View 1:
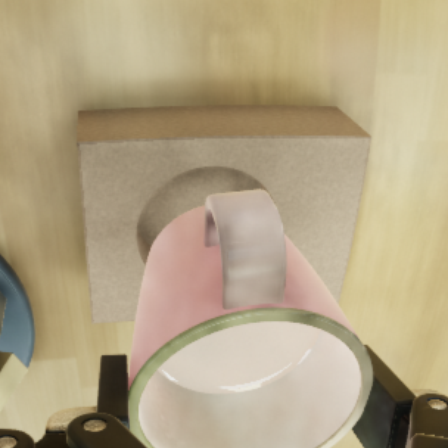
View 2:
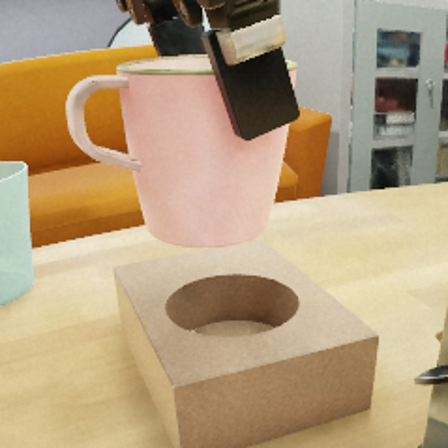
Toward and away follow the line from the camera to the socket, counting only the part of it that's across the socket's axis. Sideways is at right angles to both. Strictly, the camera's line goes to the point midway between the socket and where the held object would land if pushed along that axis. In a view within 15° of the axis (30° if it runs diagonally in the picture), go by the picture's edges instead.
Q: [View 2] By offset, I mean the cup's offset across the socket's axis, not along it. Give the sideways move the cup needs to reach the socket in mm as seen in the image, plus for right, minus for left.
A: +9 mm
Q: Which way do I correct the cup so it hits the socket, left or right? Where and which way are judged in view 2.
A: right
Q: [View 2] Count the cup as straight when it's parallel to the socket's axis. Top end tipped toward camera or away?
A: toward
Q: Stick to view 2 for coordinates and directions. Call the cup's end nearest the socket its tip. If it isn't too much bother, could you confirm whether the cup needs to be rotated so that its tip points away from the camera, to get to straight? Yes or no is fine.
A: No
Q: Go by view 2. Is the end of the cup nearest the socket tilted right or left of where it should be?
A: left
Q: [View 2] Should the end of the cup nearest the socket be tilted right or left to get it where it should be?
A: right
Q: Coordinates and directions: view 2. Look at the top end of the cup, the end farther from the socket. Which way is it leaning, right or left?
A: Right
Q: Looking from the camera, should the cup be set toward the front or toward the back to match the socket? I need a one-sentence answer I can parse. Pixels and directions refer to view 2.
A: It should be set toward the back.
